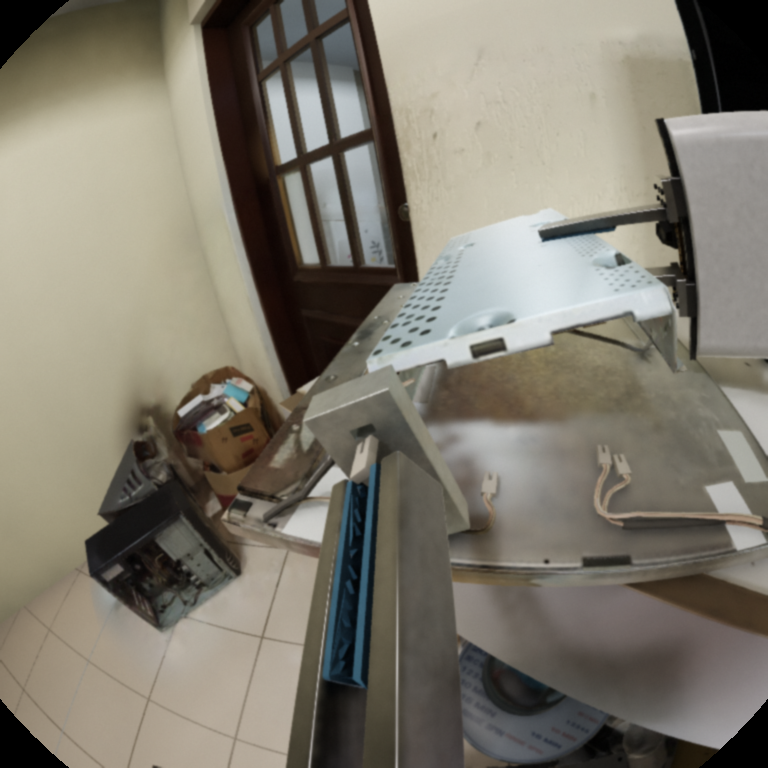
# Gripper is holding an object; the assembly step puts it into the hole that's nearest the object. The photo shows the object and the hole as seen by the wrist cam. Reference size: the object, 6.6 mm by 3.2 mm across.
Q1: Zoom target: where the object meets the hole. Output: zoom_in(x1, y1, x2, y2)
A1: zoom_in(300, 380, 400, 480)
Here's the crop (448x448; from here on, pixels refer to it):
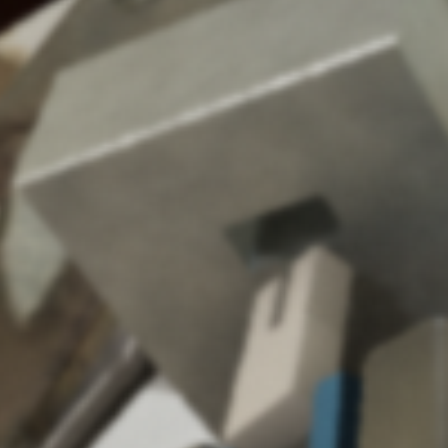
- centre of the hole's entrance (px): [285, 234]
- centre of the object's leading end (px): [304, 281]
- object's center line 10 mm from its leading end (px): [283, 392]
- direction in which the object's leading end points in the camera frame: [0.09, -0.53, 0.85]
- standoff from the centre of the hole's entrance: 0.0021 m
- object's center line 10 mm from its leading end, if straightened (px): [286, 394]
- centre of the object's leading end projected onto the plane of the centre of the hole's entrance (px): [308, 260]

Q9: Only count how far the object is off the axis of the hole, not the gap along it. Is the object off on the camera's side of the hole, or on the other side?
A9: the other side

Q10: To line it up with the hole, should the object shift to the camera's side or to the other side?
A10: the camera's side

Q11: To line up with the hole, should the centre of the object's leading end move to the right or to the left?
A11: left

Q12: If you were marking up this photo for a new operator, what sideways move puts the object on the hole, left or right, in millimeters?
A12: Left, 1.7 mm

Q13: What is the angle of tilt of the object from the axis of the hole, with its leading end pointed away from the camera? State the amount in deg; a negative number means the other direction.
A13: 0

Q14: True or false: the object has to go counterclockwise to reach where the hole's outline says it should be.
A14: False.

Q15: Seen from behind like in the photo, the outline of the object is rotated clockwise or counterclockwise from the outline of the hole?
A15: counterclockwise

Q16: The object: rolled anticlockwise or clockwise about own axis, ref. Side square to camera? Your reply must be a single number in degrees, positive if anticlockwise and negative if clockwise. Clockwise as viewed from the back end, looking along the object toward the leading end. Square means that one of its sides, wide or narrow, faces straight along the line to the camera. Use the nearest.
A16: -31
